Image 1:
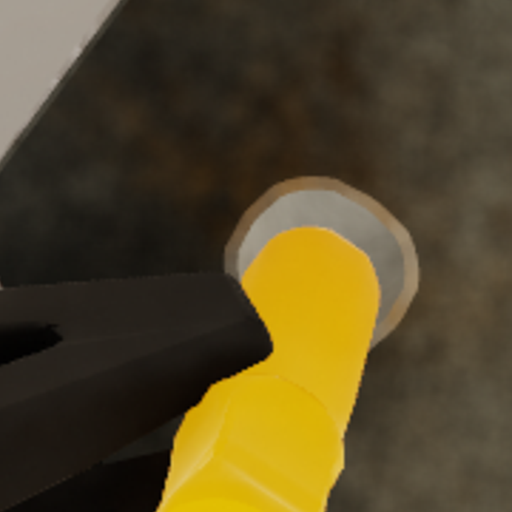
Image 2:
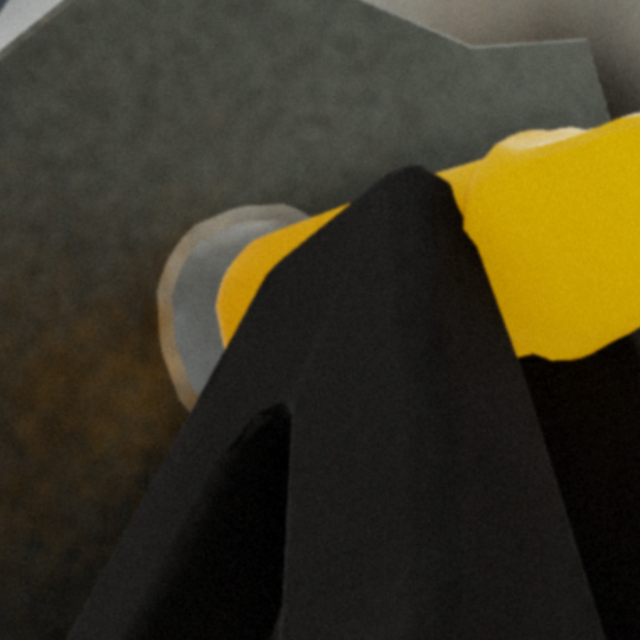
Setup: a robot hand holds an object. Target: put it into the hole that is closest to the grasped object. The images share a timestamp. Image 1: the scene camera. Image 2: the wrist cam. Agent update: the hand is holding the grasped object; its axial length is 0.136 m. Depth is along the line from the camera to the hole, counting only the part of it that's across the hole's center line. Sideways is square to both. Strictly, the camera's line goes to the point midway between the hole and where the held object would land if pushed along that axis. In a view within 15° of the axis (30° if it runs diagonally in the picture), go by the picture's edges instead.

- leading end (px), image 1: (315, 278)
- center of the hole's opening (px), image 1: (321, 268)
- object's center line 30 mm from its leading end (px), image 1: (263, 442)
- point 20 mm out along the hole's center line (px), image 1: (275, 362)
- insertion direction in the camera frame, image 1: [0.10, -0.36, 0.93]
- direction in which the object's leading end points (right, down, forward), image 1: [0.05, -0.41, 0.91]
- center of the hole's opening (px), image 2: (262, 317)
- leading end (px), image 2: (274, 317)
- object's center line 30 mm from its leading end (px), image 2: (543, 244)
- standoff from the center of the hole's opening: 2 mm
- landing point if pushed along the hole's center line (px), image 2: (263, 321)
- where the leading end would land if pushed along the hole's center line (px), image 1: (319, 270)
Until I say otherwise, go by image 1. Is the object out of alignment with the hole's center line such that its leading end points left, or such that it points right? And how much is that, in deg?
left, 4°
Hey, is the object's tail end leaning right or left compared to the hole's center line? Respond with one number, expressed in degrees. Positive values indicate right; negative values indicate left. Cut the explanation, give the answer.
4
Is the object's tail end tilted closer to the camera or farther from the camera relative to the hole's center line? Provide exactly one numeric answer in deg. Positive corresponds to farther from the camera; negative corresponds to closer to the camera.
1
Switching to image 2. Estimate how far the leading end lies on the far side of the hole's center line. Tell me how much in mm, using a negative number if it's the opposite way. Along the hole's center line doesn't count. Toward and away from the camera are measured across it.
0
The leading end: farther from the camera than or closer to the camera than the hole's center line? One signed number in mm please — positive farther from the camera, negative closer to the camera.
0
